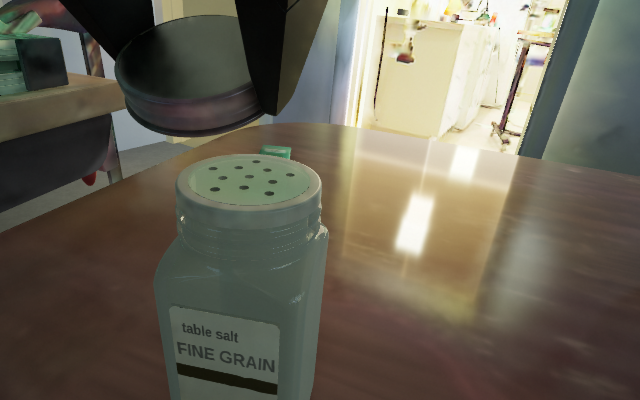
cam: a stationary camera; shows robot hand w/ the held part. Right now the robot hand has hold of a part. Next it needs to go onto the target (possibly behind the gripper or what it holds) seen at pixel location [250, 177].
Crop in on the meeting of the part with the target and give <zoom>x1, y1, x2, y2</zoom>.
<zoom>60, 0, 420, 360</zoom>
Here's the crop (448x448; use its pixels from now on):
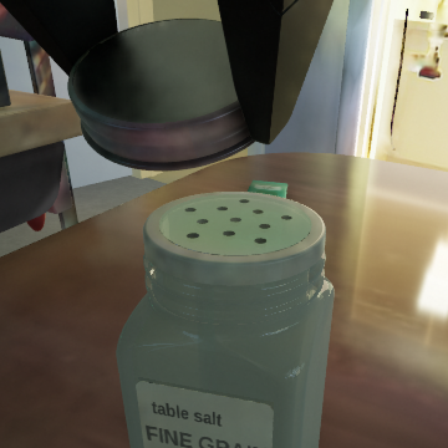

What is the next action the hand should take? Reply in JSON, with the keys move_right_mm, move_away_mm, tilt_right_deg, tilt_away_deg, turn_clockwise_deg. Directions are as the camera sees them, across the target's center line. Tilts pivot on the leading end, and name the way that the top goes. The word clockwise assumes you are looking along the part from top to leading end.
{"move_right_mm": 10.9, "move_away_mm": -19.9, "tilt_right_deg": 9, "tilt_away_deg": 24, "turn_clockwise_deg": 0}
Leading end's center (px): (183, 106)
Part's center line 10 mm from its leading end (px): (172, 67)
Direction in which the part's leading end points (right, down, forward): [0.00, 0.61, 0.79]
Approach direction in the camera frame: [-0.08, 0.89, 0.44]
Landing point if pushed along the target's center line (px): (187, 189)
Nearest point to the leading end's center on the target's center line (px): (236, 127)
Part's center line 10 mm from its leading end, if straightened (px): (181, 60)
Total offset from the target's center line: 22.7 mm
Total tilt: 26 deg
